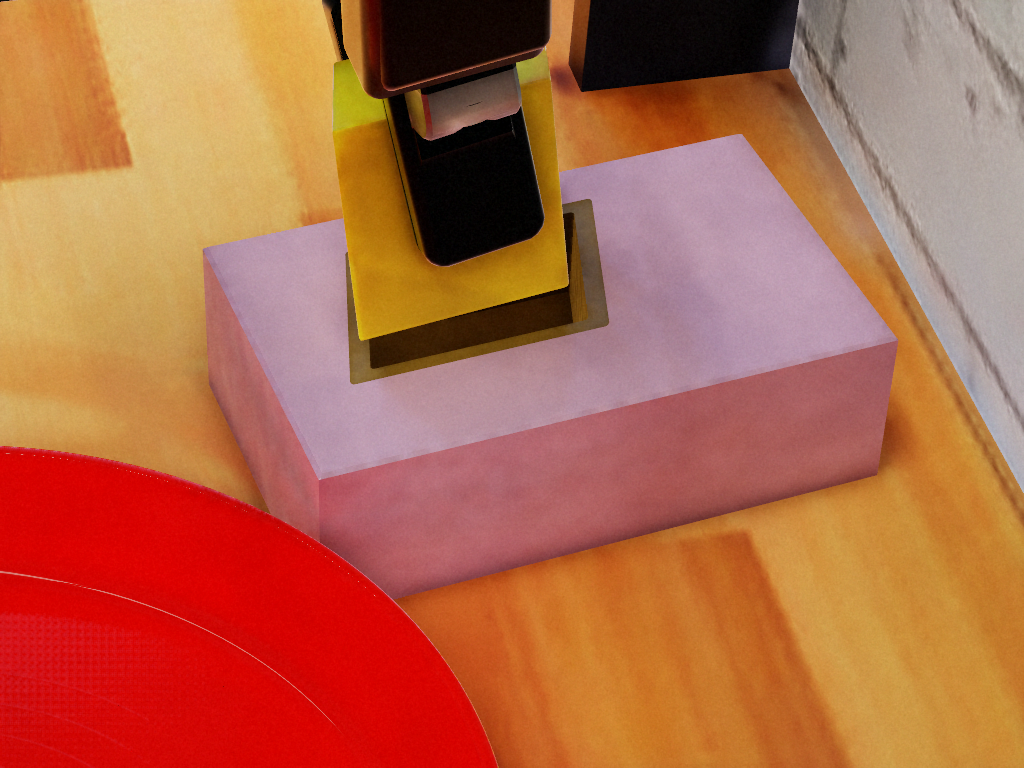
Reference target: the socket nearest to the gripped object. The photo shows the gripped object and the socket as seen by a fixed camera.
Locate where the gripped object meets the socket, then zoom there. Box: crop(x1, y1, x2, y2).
crop(250, 90, 650, 490)
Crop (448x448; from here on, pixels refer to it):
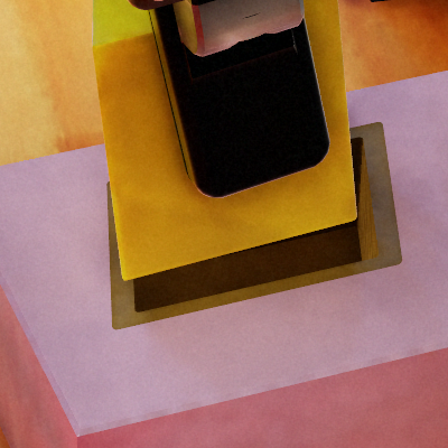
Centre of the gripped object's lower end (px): [238, 208]
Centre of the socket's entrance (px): [252, 221]
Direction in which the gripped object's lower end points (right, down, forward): [0.09, 0.86, 0.50]
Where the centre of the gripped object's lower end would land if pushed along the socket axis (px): [237, 228]

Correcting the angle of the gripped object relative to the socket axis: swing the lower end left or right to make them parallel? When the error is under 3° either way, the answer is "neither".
Left

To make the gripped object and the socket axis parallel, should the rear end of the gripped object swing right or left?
Right

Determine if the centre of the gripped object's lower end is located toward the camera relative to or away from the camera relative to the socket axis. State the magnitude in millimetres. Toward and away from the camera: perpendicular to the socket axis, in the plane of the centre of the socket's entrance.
Toward, 2 mm

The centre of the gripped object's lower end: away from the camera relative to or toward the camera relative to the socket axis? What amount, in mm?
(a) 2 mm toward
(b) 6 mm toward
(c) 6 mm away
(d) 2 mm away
a

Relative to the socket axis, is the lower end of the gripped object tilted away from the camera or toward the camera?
Toward
